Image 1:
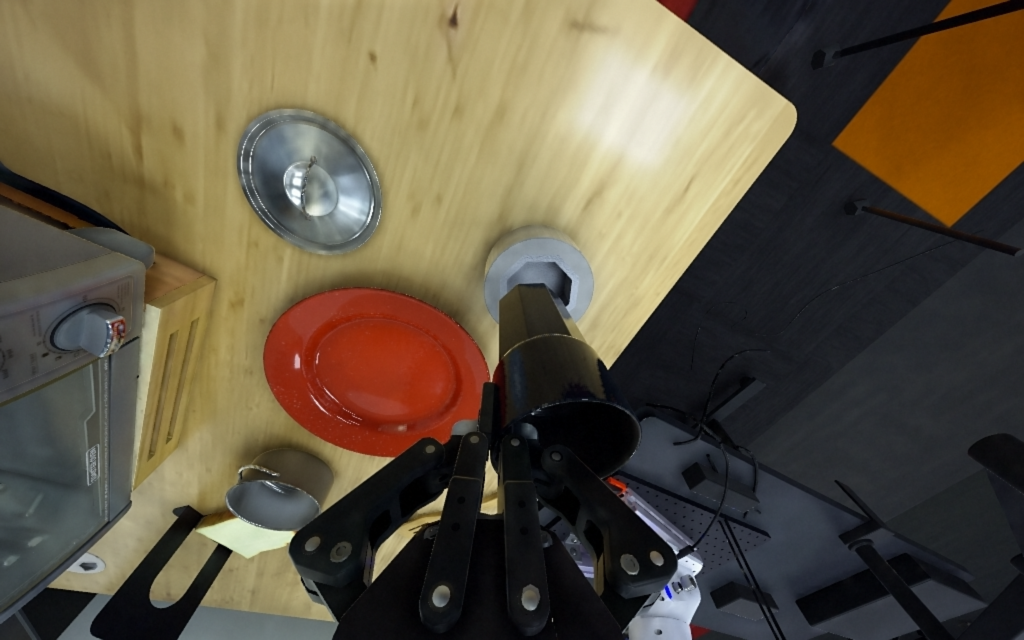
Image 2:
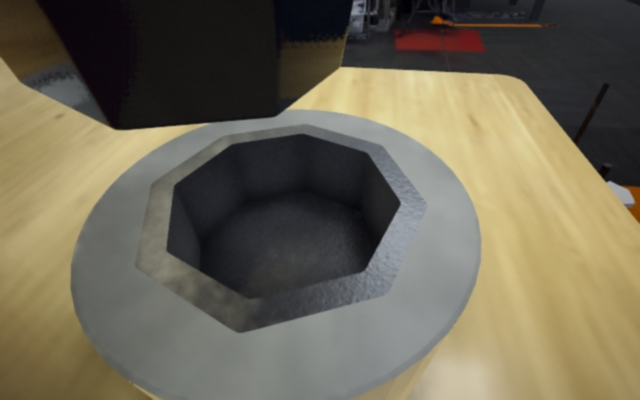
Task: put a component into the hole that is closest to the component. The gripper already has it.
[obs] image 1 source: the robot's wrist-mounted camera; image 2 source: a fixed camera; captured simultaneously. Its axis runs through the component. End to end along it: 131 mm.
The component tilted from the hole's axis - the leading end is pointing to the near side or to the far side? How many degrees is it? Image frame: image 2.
Far side, 5°

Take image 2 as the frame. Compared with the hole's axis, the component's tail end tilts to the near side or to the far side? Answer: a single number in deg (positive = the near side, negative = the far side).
5

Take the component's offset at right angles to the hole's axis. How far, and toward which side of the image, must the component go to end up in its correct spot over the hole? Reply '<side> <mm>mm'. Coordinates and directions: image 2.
right 12.6mm

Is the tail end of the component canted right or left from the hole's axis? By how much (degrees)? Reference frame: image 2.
Right, 4°

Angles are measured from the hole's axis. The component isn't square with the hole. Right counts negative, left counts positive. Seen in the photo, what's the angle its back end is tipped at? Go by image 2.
-4°
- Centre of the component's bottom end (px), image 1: (529, 309)
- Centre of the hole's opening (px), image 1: (538, 292)
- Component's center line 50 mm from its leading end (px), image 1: (539, 348)
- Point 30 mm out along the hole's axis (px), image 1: (542, 307)
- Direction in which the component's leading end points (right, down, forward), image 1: [-0.10, -0.57, 0.82]
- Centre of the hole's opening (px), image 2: (283, 193)
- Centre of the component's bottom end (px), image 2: (198, 52)
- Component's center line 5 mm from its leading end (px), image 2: (192, 23)
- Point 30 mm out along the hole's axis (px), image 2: (270, 89)
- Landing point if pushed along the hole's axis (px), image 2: (237, 198)
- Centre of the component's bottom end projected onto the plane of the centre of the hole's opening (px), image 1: (525, 290)

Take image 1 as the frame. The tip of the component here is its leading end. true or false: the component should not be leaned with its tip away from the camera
false

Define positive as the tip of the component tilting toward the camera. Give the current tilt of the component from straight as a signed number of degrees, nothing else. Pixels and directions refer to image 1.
6

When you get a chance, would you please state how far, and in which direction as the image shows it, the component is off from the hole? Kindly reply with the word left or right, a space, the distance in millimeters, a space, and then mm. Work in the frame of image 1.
left 11.8 mm

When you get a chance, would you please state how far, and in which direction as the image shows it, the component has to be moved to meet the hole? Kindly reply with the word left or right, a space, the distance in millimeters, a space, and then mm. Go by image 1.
right 11.8 mm
